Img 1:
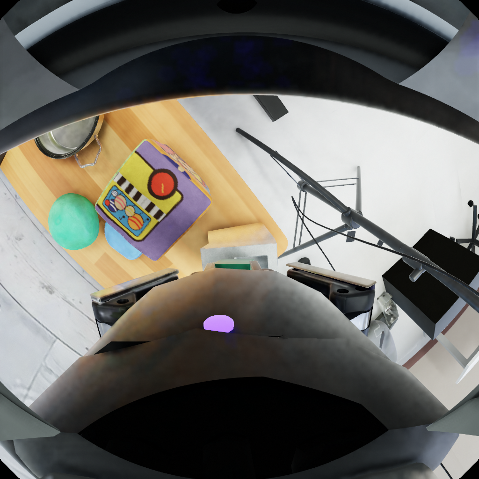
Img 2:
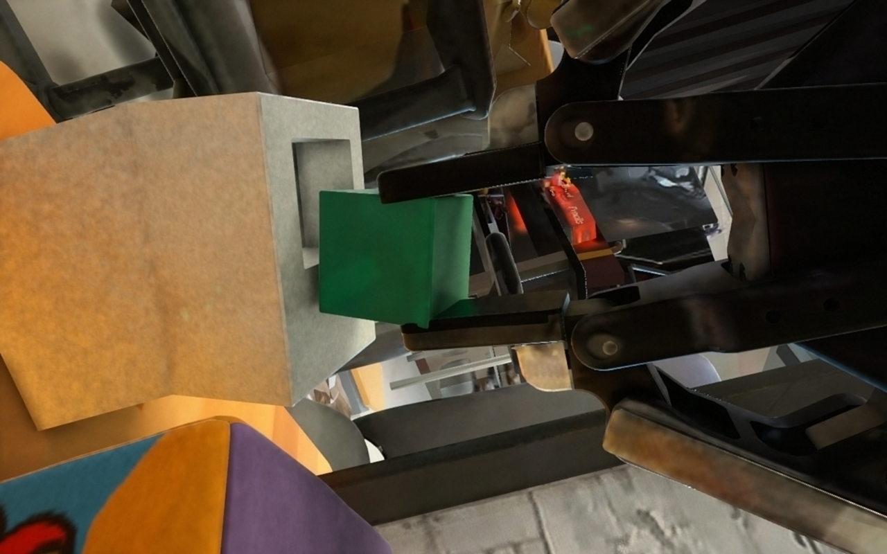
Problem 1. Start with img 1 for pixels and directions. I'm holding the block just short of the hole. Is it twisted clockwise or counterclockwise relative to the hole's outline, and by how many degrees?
Clockwise, 3 degrees.
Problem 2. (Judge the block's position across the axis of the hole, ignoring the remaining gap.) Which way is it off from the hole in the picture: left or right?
Left
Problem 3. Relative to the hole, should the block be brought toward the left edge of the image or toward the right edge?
It should be brought toward the right edge.
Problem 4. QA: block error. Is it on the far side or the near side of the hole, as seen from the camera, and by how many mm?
Far side, 4 mm
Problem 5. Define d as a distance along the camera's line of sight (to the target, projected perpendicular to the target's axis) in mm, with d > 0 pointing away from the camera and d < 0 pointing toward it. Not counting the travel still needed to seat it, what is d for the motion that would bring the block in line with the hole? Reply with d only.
-4
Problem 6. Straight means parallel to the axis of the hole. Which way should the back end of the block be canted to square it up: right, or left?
It should be canted right.
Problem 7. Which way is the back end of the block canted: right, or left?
It's canted left.
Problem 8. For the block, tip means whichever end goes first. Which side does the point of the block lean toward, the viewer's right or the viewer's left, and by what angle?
The viewer's right, 5°
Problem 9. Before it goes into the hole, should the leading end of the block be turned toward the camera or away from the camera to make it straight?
toward
